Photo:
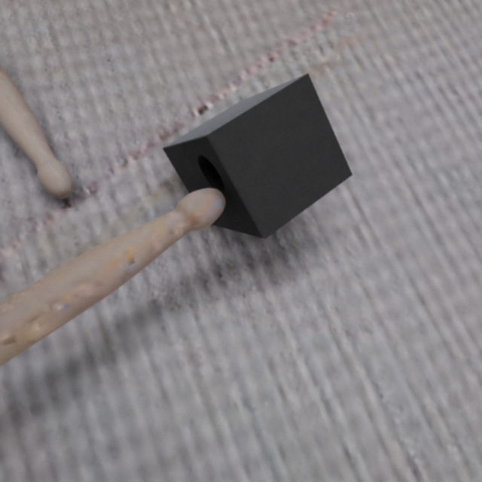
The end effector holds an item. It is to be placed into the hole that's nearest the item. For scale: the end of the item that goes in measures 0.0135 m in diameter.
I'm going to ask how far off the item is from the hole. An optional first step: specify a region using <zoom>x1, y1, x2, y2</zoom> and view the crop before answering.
<zoom>70, 120, 290, 340</zoom>
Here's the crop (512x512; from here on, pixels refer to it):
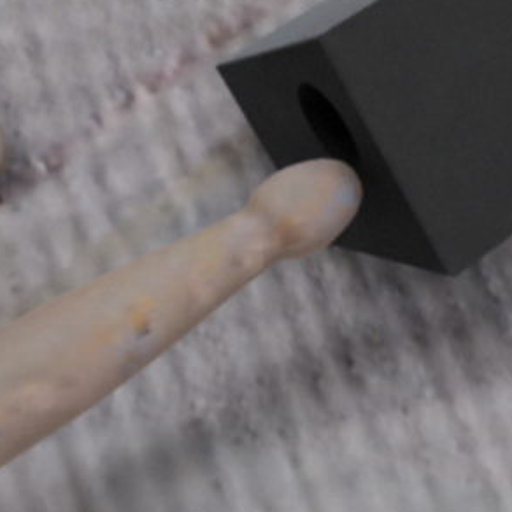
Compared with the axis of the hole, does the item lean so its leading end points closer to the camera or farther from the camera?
farther
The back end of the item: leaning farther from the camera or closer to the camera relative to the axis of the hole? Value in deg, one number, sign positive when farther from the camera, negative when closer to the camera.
-7
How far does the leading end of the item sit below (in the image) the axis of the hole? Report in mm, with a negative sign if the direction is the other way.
+8
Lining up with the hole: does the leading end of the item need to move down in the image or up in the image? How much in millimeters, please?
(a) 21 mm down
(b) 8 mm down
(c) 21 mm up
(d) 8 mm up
d
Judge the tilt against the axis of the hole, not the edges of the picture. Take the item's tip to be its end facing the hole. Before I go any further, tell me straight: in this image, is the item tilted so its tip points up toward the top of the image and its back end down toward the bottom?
No
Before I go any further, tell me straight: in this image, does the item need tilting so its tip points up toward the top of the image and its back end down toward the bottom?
Yes
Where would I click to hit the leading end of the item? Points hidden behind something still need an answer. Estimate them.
[353, 176]
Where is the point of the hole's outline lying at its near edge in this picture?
[341, 117]
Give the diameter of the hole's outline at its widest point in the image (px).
105 px
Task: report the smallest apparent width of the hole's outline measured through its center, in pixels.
32 px
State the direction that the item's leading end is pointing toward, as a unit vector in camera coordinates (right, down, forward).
[0.76, -0.53, 0.39]
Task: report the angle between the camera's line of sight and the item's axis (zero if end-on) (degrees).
66 degrees
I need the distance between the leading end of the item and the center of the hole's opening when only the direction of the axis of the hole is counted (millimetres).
1 mm
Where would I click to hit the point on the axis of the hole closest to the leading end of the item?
[322, 132]
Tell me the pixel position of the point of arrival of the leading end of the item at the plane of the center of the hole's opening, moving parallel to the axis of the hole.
[359, 172]
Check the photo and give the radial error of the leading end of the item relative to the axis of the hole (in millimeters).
8 mm
